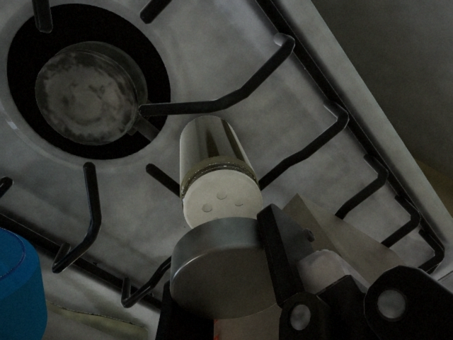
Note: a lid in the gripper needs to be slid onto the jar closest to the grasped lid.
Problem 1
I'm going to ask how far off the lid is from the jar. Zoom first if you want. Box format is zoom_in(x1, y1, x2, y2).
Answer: zoom_in(150, 130, 350, 330)
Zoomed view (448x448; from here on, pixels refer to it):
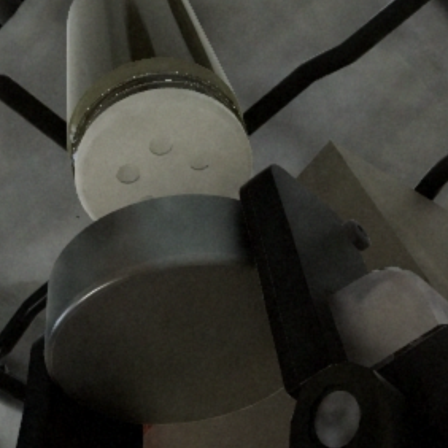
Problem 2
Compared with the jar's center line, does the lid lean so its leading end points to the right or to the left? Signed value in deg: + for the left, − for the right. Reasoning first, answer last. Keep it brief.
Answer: Leading end at (177, 285)
10 mm back along its center line: (185, 335)
If it were straight, that would be at (187, 329)
The difference has a component of 3.5 px to the left
At about 6.21 px/mm, that's 3.5 / 6.21 = 0.6 mm
Its tail end leans asin(0.6 / 10) = 3° that way, so its leading end points to the right
So: -3
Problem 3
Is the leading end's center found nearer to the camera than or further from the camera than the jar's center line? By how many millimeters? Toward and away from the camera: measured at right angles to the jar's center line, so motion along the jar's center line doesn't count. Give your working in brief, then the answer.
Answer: Leading end at (177, 285), jar at (166, 176)
Gap along the axis ≈ 31.8 mm
Pushed straight on, it lands at (155, 179)
Its miss has a component of 0.6 px further from the camera
Scale that way ≈ 3.75 px/mm
Offset = 0.6 / 3.75 = 0.2 mm
So: 0.2 mm further
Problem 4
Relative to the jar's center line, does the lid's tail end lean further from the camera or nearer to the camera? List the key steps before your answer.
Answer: If it were straight, the lid would be seen about 45° from end-on
It's seen about 53° from end-on
Its tail end leans 53 - 45 = 8° further from the camera, so its leading end points nearer to the camera
So: further
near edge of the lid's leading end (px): (155, 195)
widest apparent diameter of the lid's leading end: 257 px
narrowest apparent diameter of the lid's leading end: 163 px
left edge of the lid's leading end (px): (52, 309)
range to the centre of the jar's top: 14.1 cm
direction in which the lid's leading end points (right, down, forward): [-0.11, -0.57, 0.81]
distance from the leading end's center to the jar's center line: 2.4 mm
